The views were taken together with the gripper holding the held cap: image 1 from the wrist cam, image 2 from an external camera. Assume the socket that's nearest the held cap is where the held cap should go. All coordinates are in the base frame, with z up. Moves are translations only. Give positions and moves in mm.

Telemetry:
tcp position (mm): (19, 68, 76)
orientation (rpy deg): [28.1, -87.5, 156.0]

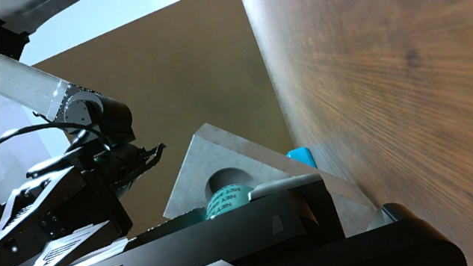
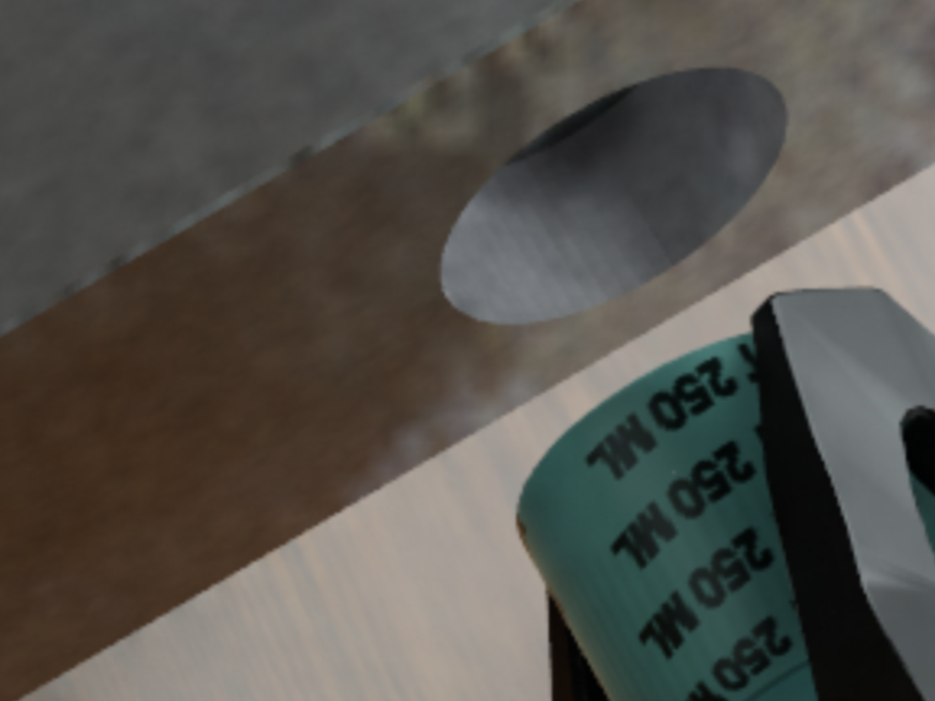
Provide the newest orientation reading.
[28.1, -87.5, 156.0]
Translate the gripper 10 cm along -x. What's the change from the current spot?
(-100, 0, 0)
